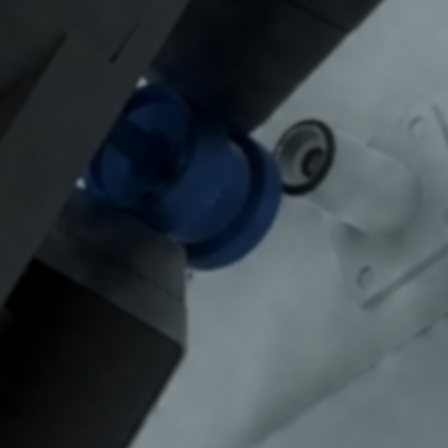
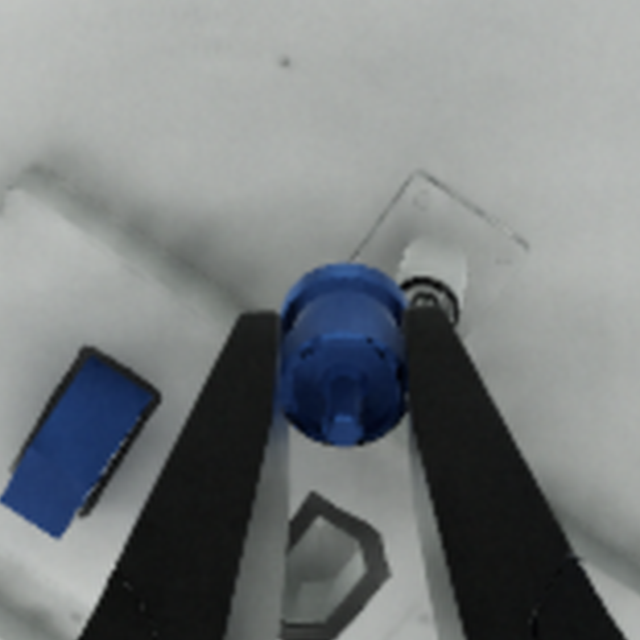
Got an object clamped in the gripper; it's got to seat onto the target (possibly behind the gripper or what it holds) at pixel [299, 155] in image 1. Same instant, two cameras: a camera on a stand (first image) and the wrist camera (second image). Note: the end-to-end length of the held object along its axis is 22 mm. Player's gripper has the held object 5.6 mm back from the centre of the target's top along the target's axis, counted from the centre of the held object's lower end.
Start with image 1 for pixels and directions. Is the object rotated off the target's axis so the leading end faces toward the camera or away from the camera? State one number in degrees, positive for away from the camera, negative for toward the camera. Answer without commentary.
7

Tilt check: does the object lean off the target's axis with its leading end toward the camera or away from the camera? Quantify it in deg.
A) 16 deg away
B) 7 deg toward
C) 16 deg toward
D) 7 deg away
D

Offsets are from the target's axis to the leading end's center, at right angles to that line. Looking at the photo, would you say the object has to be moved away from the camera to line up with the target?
No

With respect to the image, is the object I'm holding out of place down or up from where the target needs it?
down

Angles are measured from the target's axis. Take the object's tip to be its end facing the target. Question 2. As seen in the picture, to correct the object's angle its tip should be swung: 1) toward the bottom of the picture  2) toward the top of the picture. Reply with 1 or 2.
2

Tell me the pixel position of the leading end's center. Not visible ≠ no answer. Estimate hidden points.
x=222, y=205

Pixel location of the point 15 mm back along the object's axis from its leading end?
x=138, y=145

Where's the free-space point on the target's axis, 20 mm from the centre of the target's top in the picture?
x=165, y=88

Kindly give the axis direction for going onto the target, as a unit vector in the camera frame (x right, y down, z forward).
[0.65, 0.31, 0.69]

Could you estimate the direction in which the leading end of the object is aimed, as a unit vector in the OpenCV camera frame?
[0.51, 0.38, 0.77]

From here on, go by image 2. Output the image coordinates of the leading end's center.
x=346, y=320

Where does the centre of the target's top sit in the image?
x=423, y=312

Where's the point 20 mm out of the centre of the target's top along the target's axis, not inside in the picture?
x=404, y=386

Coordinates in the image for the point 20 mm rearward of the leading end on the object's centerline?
x=343, y=419

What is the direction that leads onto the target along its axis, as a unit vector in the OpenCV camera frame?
[0.04, -0.37, 0.93]

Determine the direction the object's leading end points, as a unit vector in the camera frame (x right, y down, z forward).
[-0.09, -0.47, 0.88]

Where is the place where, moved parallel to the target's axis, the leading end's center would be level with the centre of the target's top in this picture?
x=353, y=301

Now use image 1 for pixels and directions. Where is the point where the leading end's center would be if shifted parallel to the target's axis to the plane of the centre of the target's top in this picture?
x=258, y=221
